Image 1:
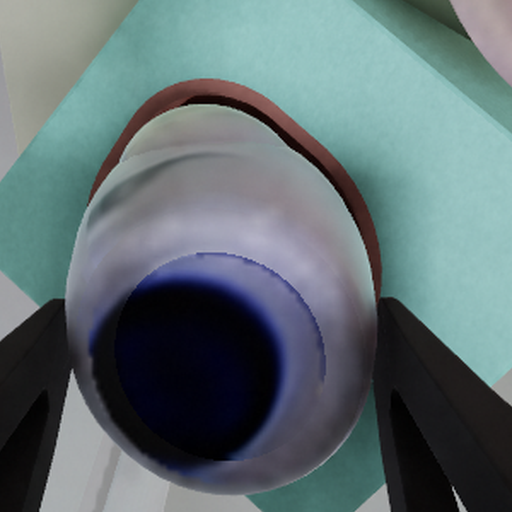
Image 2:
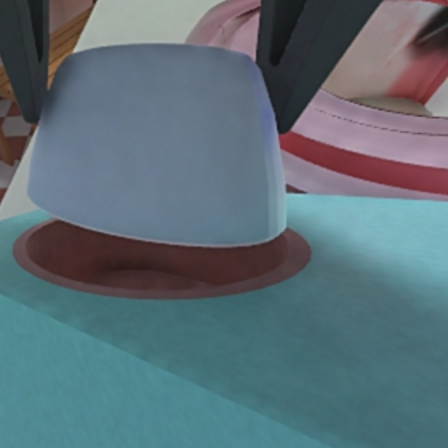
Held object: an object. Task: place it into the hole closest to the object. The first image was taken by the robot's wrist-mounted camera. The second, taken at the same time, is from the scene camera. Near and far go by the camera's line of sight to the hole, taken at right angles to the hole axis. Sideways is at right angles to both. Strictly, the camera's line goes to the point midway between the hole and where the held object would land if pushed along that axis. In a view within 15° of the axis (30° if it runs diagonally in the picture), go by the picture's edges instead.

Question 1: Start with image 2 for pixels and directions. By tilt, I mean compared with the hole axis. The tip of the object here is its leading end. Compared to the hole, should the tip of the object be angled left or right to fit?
Right.
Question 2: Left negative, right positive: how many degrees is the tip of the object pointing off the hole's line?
-9.8°
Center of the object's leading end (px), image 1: (225, 258)
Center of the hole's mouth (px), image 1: (228, 246)
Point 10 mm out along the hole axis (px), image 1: (220, 261)
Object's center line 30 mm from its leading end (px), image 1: (222, 318)
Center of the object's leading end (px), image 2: (141, 204)
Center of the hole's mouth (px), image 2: (143, 232)
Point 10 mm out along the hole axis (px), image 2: (138, 195)
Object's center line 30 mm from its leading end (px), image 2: (147, 93)
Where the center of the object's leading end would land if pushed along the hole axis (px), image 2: (145, 232)
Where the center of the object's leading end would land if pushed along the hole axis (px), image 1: (231, 247)
